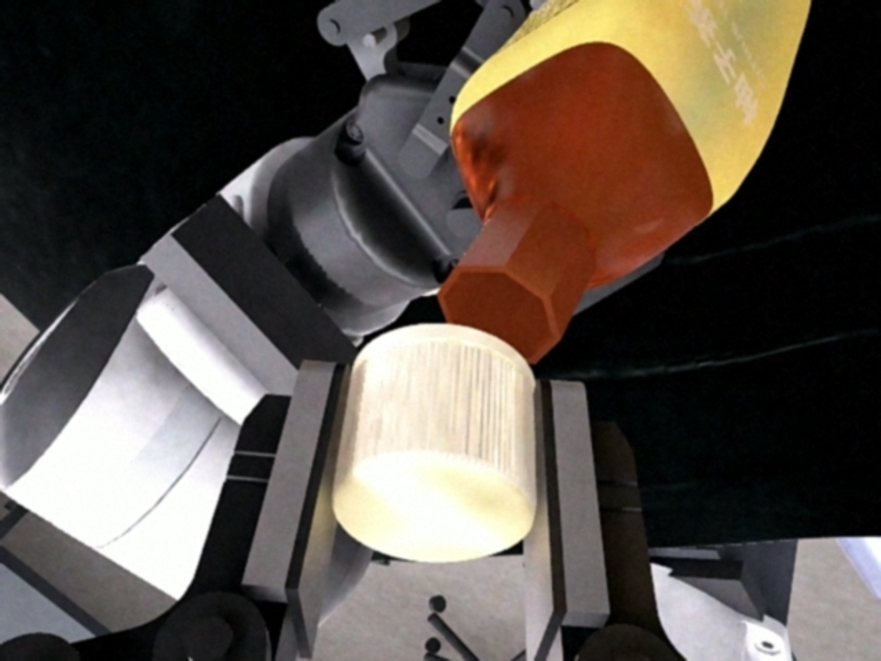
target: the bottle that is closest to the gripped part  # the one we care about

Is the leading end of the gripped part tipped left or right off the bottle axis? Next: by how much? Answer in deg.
Left, 20.2°
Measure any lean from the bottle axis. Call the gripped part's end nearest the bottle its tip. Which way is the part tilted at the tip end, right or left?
Left
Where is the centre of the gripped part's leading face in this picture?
(444, 383)
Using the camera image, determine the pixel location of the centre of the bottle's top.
(497, 316)
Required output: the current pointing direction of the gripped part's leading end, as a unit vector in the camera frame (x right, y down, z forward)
[0.06, -0.72, 0.69]
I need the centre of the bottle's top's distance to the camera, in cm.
13.6 cm
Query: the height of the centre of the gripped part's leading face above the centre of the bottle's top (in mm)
19 mm
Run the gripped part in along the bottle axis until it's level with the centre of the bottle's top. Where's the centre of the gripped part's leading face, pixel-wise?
(487, 312)
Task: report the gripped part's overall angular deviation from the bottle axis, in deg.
21.1°
